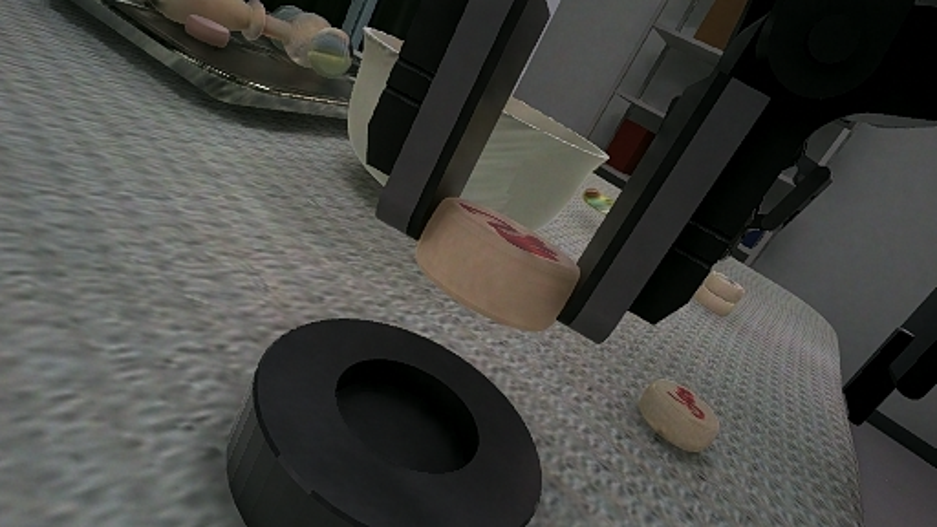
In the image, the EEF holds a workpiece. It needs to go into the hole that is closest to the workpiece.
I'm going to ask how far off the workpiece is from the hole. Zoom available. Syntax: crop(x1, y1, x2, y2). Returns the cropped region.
crop(240, 67, 700, 527)
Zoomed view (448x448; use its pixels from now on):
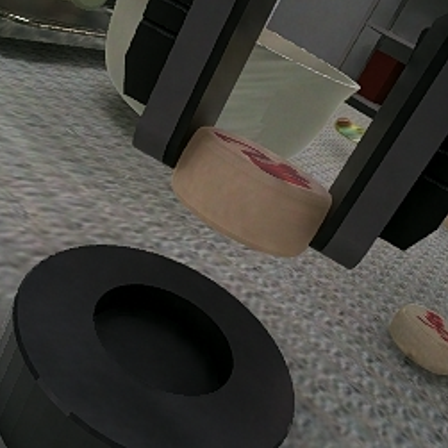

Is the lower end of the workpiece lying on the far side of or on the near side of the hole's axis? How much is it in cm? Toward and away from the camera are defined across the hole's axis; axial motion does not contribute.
Near side, 0.70 cm

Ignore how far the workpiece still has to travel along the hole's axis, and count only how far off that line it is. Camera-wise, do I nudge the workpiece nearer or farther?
farther

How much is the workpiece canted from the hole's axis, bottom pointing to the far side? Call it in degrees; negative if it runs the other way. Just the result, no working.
-6

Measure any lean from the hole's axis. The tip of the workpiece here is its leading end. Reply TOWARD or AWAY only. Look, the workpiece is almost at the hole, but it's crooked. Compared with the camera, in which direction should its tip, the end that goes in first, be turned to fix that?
AWAY

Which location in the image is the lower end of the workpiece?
[235, 218]

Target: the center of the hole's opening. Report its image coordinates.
[166, 334]

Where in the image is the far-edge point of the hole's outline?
[186, 299]

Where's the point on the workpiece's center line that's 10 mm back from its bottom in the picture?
[265, 164]

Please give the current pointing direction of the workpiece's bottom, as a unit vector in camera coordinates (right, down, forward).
[-0.46, 0.85, 0.24]

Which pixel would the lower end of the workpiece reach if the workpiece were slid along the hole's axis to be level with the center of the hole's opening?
[157, 356]
